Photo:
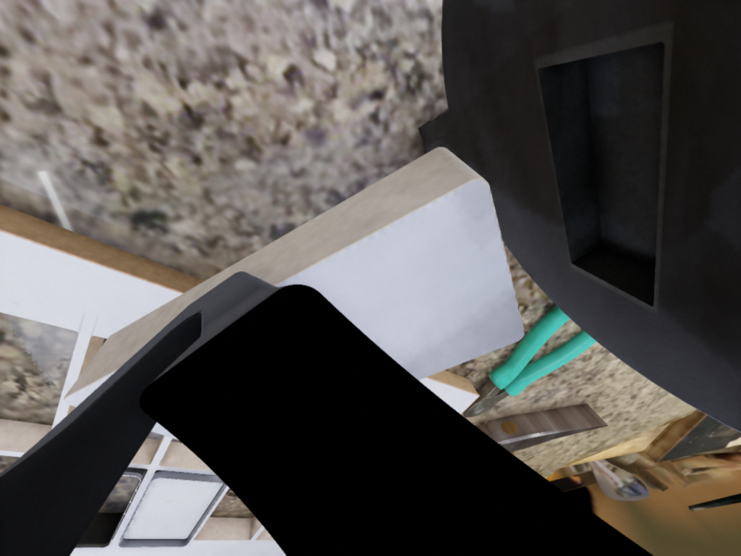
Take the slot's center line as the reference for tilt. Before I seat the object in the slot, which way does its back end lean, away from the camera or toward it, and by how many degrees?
Away from the camera, by 6 degrees.
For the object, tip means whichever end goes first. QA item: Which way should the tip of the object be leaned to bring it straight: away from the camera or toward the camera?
The tip should be leaned 6° away from the camera.
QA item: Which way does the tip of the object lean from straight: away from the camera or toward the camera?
The tip leans 6° toward the camera.
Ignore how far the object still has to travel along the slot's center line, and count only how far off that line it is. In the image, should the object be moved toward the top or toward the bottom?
Bottom
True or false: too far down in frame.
False
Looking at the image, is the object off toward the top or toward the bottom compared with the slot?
It's off toward the top of the image.
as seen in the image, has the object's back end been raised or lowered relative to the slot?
it's been raised.
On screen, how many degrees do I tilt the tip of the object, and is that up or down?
6°, up
